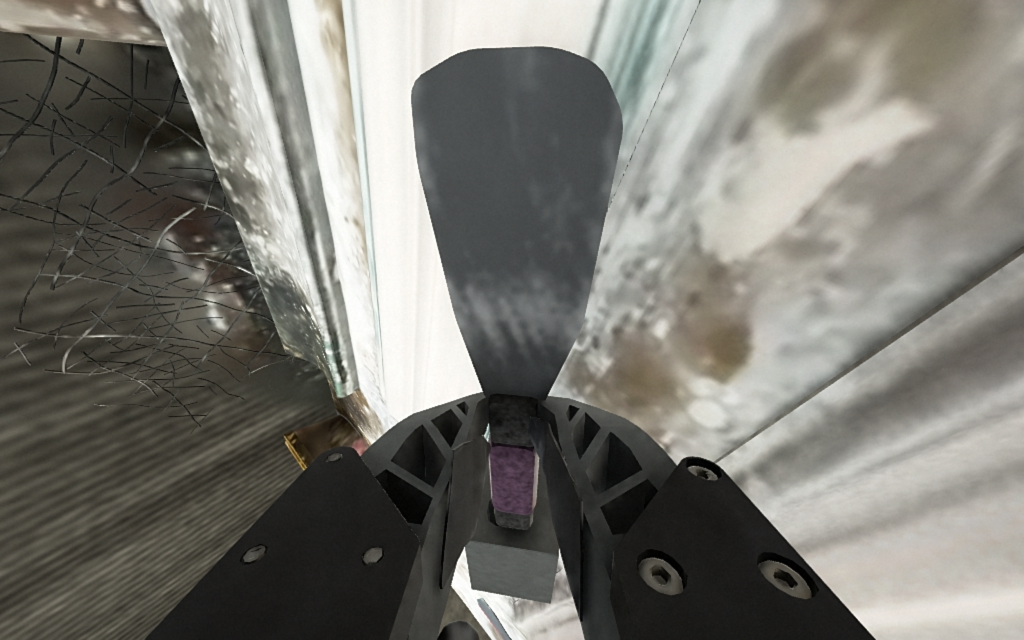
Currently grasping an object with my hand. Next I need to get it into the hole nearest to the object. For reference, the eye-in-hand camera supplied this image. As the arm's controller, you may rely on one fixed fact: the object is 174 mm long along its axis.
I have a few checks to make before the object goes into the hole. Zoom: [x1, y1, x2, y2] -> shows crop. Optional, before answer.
[430, 420, 590, 580]
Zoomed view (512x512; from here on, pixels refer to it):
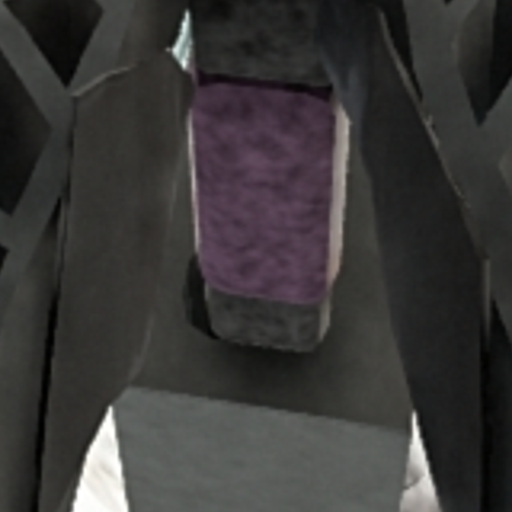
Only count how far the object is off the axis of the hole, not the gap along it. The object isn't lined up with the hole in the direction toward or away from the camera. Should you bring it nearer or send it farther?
Farther
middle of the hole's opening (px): [255, 288]
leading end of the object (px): [269, 315]
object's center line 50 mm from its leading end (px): [270, 104]
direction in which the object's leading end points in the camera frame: [0.00, 0.85, 0.53]
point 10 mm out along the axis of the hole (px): [255, 252]
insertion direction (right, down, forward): [0.00, 0.85, 0.53]
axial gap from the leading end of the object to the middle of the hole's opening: 1 mm
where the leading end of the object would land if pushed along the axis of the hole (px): [269, 318]
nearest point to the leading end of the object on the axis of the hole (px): [255, 285]
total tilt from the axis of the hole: 0 degrees
